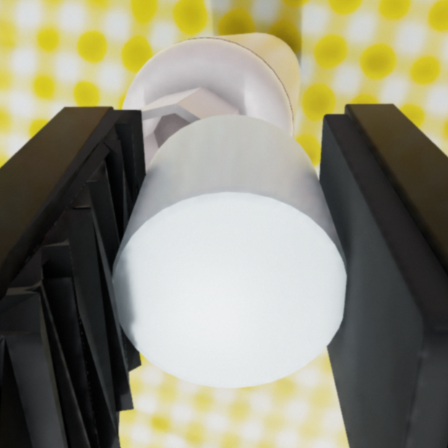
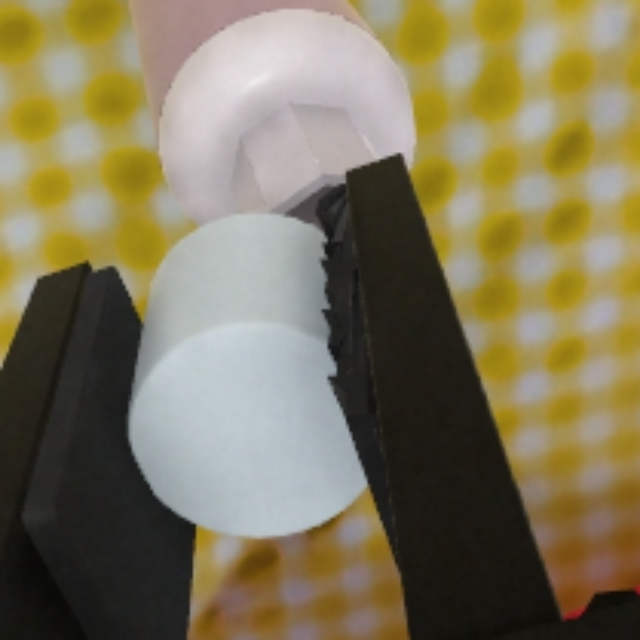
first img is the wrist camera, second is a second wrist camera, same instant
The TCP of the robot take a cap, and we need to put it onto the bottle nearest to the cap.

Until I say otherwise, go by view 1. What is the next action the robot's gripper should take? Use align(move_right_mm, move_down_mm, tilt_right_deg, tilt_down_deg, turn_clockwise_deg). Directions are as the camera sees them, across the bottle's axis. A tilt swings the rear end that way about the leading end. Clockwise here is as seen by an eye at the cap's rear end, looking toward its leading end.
align(-11.8, -2.0, -8, -7, 0)
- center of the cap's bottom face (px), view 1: (231, 200)
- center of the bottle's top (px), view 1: (168, 168)
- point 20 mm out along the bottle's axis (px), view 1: (132, 206)
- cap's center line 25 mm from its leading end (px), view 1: (231, 296)
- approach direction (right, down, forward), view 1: [0.11, -0.37, 0.92]
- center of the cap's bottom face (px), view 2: (257, 312)
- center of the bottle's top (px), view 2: (338, 246)
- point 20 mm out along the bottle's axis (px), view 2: (377, 334)
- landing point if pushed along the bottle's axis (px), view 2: (244, 270)
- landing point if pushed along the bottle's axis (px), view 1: (240, 181)
